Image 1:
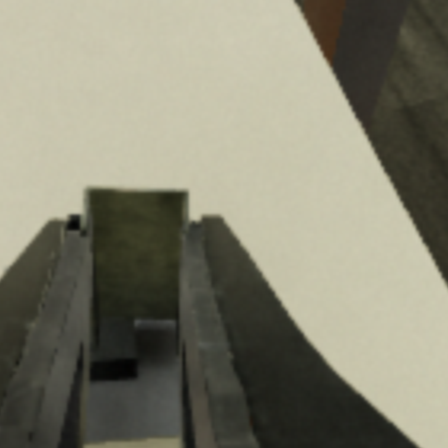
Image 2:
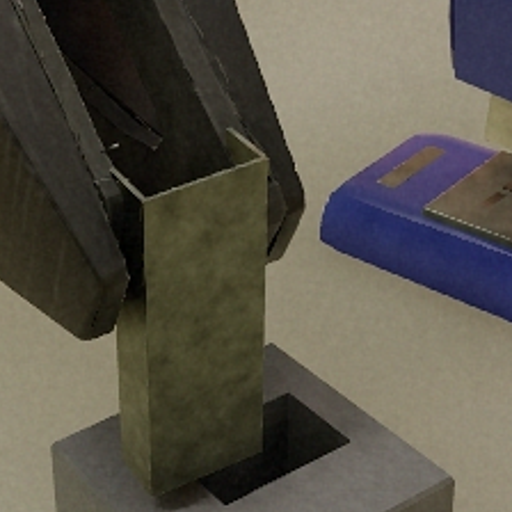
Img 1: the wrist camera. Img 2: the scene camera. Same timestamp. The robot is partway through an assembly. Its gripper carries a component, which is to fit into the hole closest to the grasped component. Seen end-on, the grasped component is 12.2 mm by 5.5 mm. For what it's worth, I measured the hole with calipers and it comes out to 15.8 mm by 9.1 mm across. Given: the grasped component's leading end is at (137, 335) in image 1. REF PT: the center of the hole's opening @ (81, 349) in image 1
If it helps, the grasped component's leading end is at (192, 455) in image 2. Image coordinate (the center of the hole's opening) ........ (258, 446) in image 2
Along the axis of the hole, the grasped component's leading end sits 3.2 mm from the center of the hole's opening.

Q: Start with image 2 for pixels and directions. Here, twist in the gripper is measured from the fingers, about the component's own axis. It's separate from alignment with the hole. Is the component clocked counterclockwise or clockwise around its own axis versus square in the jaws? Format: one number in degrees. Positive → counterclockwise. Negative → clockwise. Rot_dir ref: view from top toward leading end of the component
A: -1
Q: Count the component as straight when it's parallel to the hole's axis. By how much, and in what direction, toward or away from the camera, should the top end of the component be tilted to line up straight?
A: 5° away from the camera
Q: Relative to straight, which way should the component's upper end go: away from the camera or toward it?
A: Its upper end should go away from the camera.
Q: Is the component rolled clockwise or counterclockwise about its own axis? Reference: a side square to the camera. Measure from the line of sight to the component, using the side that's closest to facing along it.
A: Counterclockwise
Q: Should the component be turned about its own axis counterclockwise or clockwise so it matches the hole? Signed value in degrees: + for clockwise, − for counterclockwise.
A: -5
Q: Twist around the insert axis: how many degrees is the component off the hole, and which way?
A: 5°, clockwise
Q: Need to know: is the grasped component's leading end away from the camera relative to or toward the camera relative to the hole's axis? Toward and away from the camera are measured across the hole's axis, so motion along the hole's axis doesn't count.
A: Toward
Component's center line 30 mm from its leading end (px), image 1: (135, 226)
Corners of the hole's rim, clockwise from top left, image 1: (29, 320), (134, 313), (137, 378), (26, 387)
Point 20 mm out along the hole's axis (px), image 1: (67, 296)
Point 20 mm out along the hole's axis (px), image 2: (257, 278)
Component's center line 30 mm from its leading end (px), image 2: (188, 201)
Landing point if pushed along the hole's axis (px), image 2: (192, 481)
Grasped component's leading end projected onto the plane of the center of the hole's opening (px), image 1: (138, 342)
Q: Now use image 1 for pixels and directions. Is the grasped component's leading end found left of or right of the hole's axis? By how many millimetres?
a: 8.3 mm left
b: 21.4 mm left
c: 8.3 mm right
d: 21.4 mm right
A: c
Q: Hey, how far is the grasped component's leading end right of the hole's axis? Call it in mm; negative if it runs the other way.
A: +8.3
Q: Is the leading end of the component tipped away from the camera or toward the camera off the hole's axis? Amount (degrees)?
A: Toward, 4 degrees
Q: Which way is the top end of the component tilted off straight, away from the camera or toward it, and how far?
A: Away from the camera, 4 degrees
